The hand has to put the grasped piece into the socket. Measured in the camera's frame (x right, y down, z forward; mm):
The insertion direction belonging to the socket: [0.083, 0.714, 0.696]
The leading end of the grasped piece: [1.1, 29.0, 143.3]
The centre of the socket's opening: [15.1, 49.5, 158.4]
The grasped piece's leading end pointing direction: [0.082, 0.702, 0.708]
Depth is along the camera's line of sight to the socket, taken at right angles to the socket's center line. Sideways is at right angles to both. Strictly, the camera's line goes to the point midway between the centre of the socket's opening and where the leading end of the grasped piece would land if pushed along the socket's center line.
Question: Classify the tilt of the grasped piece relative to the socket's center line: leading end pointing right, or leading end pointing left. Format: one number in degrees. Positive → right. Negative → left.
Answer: 0
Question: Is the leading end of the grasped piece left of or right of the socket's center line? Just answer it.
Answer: left
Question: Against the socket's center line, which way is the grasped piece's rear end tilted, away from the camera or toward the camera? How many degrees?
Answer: toward, 1 degree
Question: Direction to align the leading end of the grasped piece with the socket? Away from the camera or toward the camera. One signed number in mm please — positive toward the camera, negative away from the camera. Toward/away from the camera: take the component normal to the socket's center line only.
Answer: 3.9
